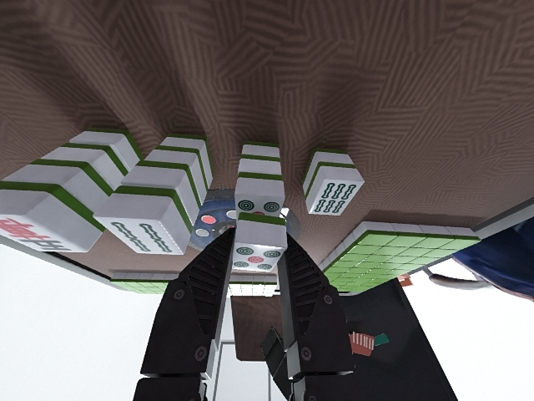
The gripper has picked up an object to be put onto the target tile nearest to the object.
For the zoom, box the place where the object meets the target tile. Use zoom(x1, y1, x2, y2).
zoom(200, 170, 320, 290)
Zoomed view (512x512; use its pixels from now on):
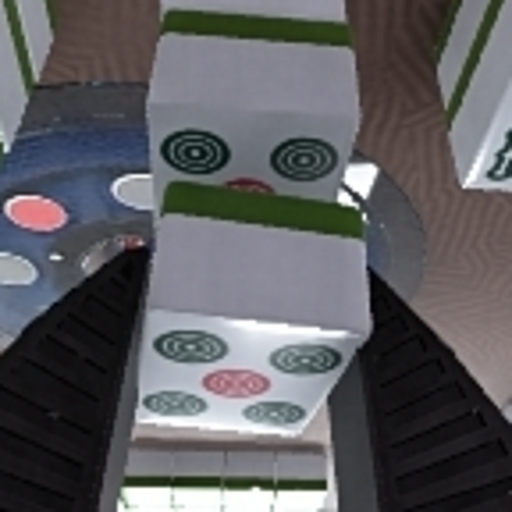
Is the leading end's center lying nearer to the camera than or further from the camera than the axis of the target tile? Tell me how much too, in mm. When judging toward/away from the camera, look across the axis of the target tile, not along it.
16.1 mm further
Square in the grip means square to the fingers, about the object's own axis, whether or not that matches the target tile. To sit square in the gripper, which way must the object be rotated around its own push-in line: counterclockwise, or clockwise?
It must be rotated counterclockwise, by 5 degrees.
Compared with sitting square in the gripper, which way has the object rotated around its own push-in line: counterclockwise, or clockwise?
It has rotated clockwise, by 5 degrees.
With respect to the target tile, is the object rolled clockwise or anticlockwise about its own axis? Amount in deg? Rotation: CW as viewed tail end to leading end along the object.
7° clockwise
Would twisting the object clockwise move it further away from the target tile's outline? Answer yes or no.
Yes
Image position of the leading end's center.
(243, 262)
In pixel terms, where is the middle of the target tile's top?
(246, 199)
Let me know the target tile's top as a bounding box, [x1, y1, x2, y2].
[143, 100, 364, 271]
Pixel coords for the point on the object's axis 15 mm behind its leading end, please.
(239, 331)
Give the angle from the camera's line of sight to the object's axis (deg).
58
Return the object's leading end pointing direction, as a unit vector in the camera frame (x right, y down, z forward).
[0.01, -0.73, 0.68]
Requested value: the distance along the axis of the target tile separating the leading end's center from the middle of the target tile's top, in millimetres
4.1
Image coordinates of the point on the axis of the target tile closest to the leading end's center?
(245, 216)
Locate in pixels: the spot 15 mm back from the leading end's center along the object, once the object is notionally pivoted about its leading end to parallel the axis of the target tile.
(240, 331)
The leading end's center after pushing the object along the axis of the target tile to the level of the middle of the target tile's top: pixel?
(244, 244)
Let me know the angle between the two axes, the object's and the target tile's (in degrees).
1
